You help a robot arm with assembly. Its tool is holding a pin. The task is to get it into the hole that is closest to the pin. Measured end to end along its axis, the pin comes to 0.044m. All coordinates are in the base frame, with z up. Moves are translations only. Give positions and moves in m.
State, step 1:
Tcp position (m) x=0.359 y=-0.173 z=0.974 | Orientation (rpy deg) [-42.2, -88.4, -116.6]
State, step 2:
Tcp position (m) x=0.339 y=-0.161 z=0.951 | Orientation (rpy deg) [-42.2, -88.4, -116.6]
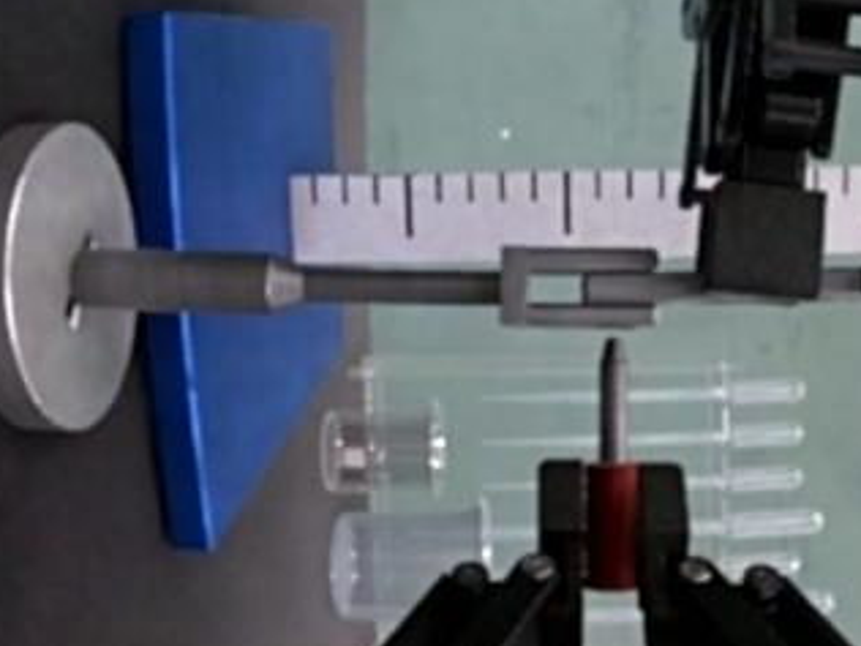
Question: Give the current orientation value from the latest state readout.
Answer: [-42.2, -88.4, -116.6]

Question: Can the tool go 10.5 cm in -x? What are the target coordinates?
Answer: x=0.234 y=-0.161 z=0.951

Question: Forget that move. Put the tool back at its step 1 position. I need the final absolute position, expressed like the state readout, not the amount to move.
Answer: x=0.359 y=-0.173 z=0.974
